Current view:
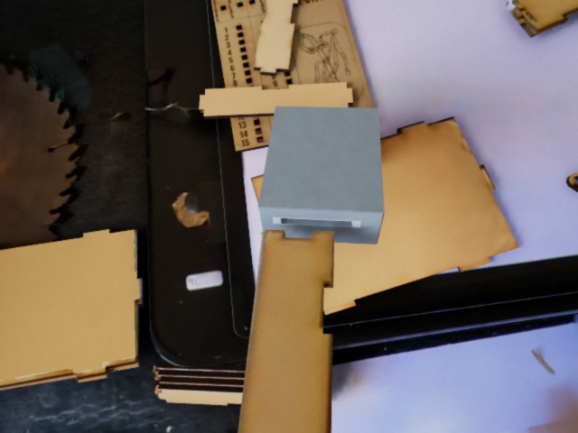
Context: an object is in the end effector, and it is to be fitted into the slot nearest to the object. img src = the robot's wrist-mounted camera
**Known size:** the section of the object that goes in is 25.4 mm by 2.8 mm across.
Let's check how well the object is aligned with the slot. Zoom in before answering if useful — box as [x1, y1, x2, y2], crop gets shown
[130, 133, 430, 433]
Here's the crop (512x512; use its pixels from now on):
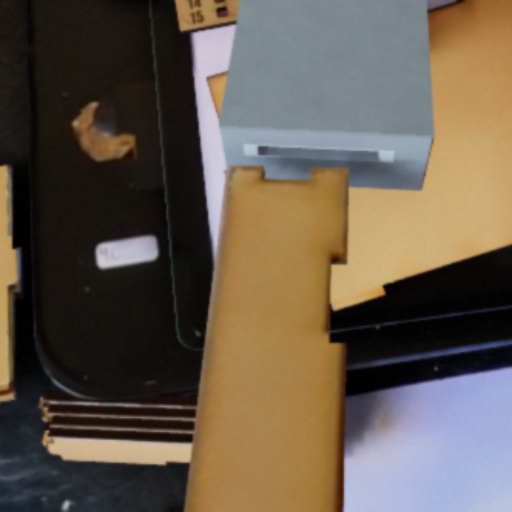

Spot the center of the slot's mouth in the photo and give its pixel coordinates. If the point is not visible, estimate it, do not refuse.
(318, 153)

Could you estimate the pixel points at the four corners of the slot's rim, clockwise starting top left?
(257, 145), (380, 151), (378, 160), (258, 155)

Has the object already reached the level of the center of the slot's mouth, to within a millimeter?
no

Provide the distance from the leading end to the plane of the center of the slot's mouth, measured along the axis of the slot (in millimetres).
5.4 mm

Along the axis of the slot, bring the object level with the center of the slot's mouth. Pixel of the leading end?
(289, 149)

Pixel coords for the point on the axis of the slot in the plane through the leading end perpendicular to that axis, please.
(316, 174)

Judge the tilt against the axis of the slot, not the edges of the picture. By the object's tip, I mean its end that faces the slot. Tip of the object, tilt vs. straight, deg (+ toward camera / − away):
5°

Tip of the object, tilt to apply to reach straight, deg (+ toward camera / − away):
-5°

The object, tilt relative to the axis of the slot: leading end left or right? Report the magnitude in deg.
left, 1°

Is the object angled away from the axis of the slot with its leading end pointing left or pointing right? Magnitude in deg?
left, 1°

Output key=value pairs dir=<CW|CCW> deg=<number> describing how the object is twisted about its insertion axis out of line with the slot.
dir=CCW deg=2

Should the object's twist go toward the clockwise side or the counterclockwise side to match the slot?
clockwise

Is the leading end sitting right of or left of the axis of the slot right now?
left

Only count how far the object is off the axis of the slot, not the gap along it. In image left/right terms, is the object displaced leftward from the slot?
Yes
